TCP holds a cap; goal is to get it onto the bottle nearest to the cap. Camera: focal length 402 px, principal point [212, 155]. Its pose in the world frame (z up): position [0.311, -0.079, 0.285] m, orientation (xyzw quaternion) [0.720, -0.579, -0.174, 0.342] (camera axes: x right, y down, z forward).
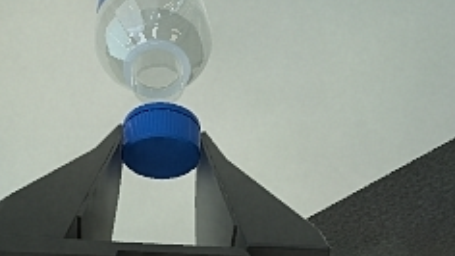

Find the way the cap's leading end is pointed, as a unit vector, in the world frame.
[0.20, -0.04, -0.98]
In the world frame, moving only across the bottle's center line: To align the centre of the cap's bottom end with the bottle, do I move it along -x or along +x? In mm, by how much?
-x, 2.1 mm
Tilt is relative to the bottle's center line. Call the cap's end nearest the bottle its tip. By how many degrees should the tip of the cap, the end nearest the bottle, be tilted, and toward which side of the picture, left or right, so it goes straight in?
5° to the left
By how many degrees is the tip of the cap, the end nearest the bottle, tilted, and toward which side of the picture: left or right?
5° to the right
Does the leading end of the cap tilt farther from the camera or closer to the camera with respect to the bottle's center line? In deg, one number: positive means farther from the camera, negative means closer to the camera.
-10
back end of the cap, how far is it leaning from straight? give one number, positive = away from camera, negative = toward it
+10°
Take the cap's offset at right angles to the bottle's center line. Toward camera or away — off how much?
2.2 mm toward the camera.
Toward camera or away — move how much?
2.2 mm away from the camera.
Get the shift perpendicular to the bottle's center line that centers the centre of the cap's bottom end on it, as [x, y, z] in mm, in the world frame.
[-2.1, -0.6, 0.0]
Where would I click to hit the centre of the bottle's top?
[158, 86]
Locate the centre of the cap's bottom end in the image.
[162, 128]
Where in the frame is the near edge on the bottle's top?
[156, 62]
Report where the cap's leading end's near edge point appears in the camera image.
[159, 101]
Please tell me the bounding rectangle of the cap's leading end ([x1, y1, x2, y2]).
[123, 101, 200, 150]
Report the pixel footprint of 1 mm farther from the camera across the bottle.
1.8
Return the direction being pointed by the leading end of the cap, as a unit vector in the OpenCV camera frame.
[-0.05, -0.82, 0.58]
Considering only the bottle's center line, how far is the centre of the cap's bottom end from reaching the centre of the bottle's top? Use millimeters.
32.2 mm
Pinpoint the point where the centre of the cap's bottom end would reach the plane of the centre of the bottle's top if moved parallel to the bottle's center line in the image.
[158, 82]
